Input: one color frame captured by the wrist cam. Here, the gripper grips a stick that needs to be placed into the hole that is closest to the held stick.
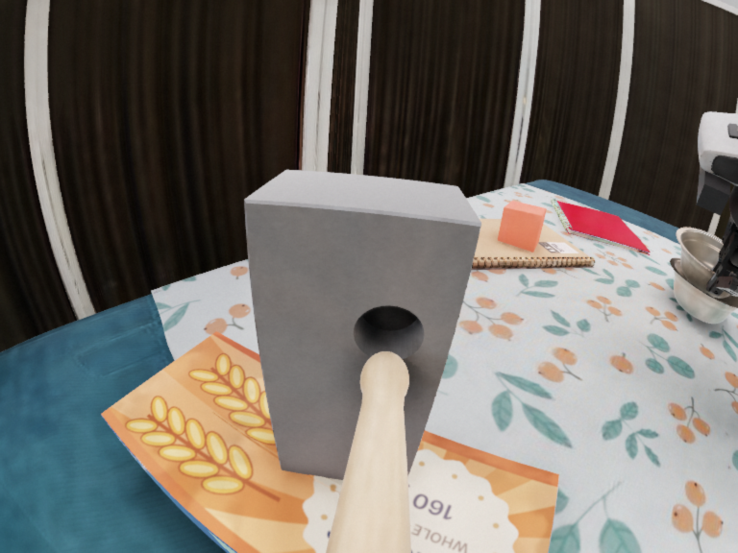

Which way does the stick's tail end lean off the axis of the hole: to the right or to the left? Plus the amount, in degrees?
1° left
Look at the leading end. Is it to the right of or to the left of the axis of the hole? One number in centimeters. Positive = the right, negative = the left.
-0.02
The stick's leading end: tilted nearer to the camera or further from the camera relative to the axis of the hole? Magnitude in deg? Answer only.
8° nearer
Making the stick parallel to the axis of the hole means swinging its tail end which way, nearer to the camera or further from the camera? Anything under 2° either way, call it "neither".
Nearer
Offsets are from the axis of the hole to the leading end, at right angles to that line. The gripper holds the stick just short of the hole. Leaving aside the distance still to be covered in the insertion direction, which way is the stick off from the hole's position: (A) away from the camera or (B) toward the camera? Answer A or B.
A
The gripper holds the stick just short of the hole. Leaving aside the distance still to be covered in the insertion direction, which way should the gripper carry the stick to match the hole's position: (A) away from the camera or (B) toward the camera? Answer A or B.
B
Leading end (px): (386, 356)
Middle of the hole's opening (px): (388, 335)
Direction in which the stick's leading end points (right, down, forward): [0.09, -0.59, 0.80]
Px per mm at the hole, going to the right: 4.3
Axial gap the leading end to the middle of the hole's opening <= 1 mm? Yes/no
Yes
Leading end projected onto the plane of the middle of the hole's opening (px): (386, 353)
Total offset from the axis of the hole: 0.57 cm
